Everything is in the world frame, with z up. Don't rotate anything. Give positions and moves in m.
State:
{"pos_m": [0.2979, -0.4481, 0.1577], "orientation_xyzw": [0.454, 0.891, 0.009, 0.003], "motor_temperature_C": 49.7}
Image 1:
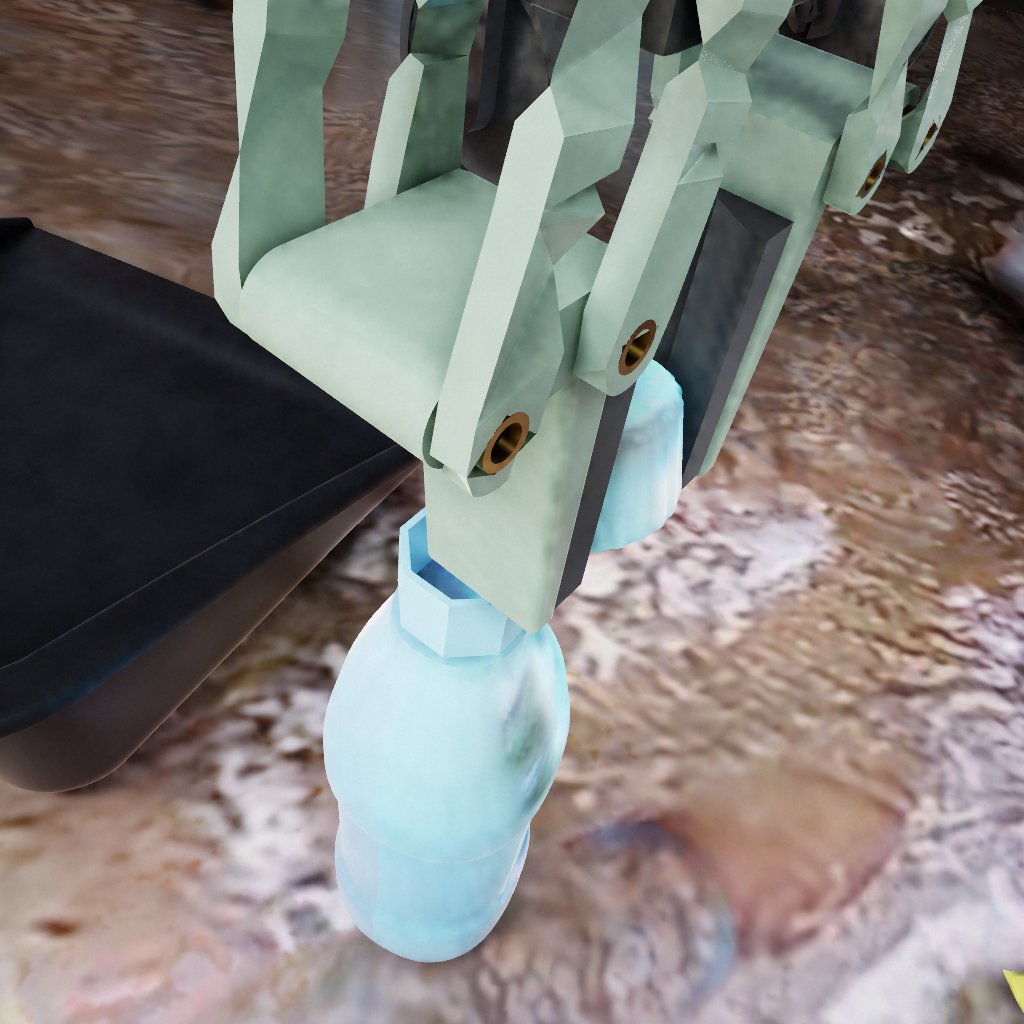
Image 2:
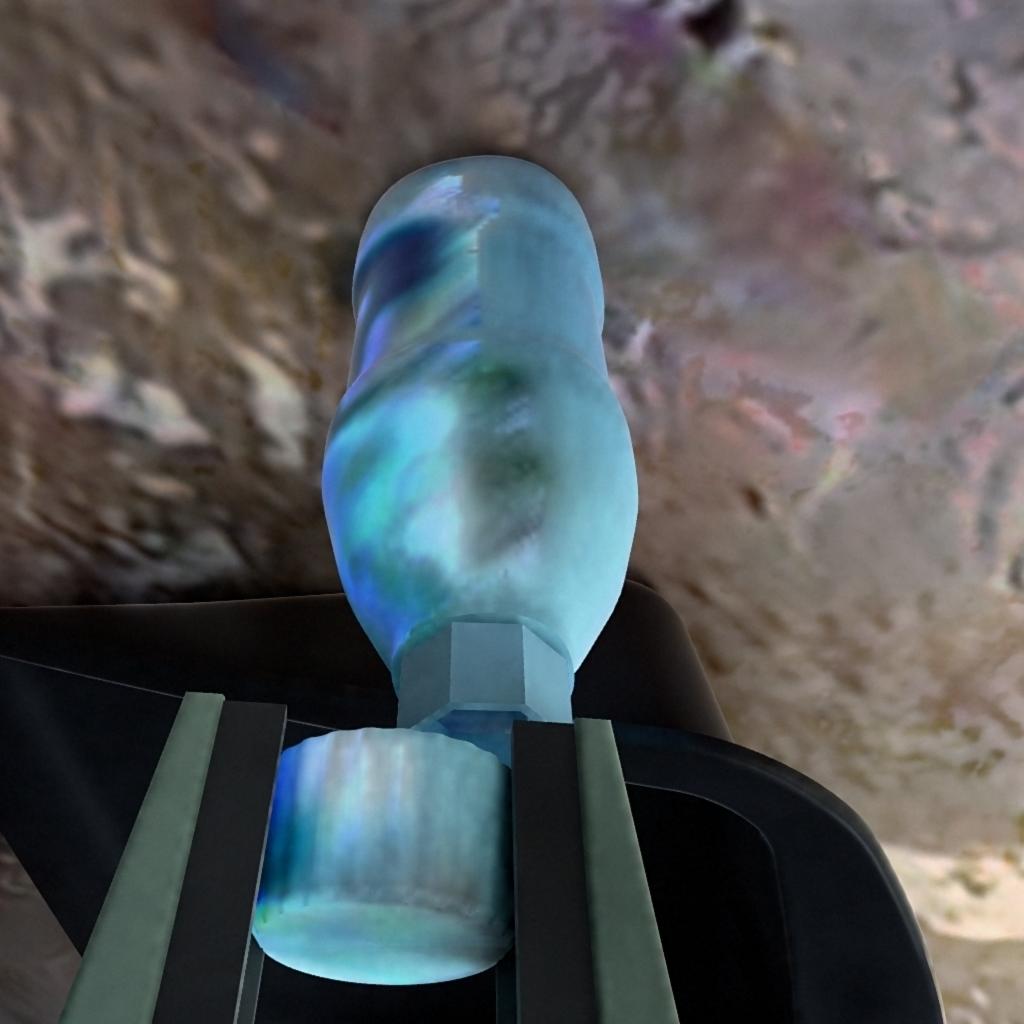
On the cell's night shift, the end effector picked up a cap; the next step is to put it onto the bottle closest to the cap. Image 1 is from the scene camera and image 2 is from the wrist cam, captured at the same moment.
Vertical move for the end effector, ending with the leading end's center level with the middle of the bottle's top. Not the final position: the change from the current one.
[0.0000, 0.0000, -0.0153]
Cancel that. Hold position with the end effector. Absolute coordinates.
[0.2979, -0.4481, 0.1577]
